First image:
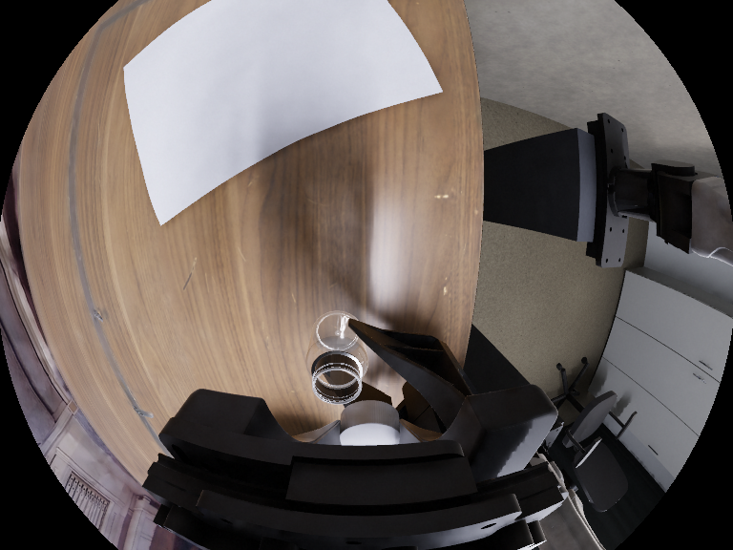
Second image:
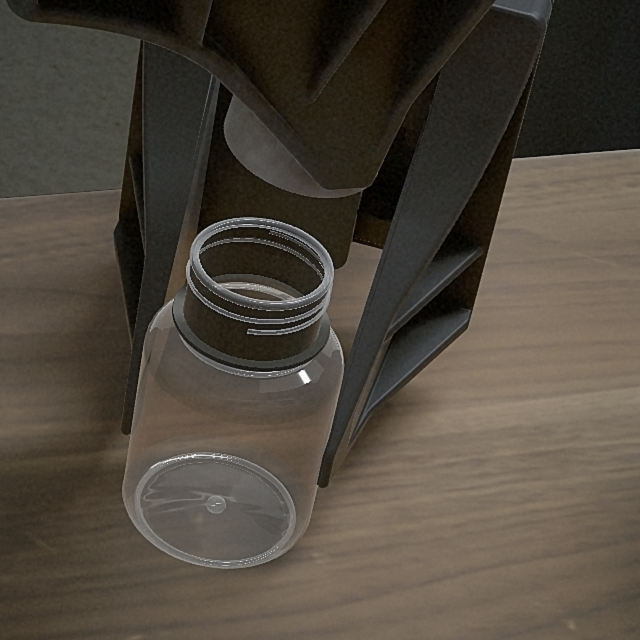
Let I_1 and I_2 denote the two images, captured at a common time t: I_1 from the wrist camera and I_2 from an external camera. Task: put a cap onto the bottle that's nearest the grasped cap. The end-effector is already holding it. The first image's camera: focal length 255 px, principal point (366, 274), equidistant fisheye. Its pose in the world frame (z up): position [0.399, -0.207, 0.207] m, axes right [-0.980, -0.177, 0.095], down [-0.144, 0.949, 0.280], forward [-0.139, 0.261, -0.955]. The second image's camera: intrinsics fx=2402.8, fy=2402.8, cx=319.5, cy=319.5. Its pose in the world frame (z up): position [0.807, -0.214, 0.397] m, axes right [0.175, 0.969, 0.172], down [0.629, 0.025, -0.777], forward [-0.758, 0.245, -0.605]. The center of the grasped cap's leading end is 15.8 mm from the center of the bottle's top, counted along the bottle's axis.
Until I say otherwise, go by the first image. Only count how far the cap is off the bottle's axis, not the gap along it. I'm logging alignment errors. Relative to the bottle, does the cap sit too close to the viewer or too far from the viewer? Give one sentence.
It sits too far from the viewer.

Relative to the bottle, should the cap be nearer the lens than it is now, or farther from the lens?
Nearer

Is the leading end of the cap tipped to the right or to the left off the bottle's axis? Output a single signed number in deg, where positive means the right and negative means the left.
5

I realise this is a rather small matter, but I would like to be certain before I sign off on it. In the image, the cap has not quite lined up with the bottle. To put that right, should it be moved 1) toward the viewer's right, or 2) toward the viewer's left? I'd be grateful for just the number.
2

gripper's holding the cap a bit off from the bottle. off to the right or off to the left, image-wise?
to the right

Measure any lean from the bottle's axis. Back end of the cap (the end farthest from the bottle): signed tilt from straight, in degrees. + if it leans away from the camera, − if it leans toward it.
5°
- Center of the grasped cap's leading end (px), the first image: (370, 417)
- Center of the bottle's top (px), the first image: (336, 387)
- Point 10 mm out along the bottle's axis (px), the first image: (336, 398)
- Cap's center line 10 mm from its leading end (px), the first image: (371, 430)
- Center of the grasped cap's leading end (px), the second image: (302, 145)
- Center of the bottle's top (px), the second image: (262, 259)
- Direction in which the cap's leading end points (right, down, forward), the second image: [-0.28, 0.73, 0.63]
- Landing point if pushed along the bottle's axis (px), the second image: (290, 200)
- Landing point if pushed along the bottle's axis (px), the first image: (368, 401)

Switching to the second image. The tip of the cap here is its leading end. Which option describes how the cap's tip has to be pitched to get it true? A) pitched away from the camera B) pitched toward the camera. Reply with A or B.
B

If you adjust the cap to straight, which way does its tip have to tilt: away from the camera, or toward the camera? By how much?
Toward the camera, 2 degrees
